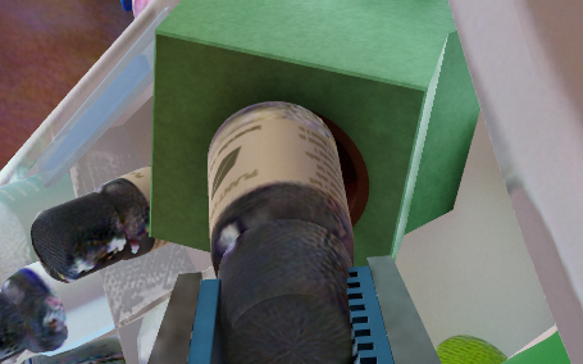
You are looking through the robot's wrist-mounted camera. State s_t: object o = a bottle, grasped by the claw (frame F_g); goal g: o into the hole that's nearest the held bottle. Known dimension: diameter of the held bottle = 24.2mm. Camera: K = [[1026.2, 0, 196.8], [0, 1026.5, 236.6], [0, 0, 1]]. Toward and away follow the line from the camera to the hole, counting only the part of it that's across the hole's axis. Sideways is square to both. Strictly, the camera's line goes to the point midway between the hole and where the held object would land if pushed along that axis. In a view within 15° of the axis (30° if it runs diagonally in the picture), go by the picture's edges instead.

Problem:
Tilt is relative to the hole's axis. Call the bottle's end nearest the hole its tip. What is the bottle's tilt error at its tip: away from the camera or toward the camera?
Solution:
The tip is off by 12° away from the camera.
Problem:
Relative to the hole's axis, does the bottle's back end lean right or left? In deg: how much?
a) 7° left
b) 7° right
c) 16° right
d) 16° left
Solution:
c
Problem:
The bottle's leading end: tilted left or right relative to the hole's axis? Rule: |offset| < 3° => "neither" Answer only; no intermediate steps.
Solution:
Left
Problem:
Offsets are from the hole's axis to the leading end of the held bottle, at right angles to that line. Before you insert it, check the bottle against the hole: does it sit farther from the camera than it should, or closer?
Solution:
Closer
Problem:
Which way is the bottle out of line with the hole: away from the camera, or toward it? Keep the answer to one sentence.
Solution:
It is out of line toward the camera.
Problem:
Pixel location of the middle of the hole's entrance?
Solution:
(286, 177)
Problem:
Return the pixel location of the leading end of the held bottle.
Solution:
(272, 157)
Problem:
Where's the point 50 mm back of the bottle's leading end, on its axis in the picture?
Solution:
(289, 314)
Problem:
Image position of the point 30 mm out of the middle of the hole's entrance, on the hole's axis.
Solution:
(239, 266)
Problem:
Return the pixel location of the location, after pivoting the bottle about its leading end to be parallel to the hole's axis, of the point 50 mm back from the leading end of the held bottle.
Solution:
(178, 323)
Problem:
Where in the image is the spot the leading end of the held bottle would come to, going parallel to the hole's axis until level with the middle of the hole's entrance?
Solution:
(281, 140)
